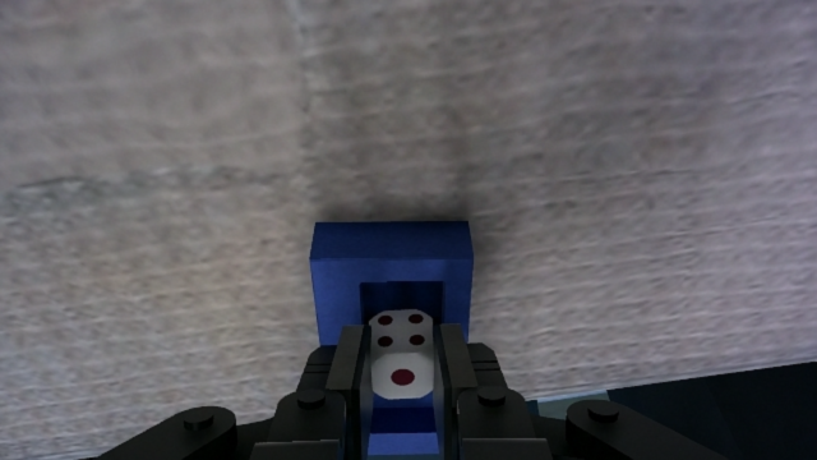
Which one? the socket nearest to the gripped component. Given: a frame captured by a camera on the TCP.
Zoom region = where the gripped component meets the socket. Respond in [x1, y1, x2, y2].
[350, 240, 510, 400]
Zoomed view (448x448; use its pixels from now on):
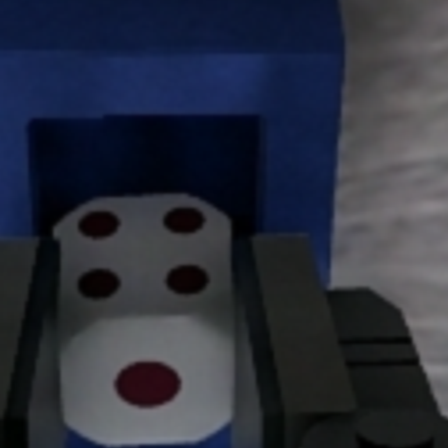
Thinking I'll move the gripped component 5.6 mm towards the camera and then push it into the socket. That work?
No. Tilt the gripped component's rear end 3.0° away from the camera, pivoting on its leading end. Then make that move, and slide it straight in.
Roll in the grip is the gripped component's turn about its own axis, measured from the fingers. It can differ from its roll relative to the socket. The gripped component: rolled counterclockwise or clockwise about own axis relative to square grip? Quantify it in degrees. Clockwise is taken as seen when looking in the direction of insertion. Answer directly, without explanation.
Counterclockwise, 1.8°
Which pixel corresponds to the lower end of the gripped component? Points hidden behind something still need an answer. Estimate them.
[144, 257]
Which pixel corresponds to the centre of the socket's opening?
[148, 205]
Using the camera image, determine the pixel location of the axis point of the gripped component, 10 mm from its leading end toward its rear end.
[146, 334]
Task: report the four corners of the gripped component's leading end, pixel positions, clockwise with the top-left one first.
[53, 196], [227, 187], [231, 315], [66, 323]
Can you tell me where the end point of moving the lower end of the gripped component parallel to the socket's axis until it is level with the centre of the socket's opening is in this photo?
[144, 248]
